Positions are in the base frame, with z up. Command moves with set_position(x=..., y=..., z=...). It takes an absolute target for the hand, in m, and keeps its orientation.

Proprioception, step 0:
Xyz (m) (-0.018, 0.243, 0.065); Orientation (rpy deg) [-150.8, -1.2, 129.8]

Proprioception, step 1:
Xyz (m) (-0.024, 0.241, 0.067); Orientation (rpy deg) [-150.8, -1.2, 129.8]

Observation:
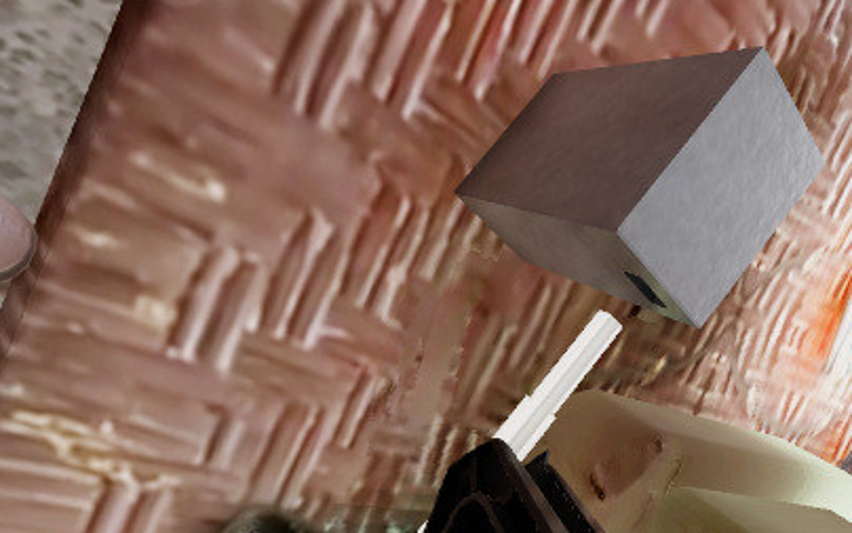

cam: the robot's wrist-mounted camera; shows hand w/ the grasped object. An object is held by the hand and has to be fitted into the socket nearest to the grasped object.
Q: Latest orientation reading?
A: [-150.8, -1.2, 129.8]

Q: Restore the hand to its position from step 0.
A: set_position(x=-0.018, y=0.243, z=0.065)
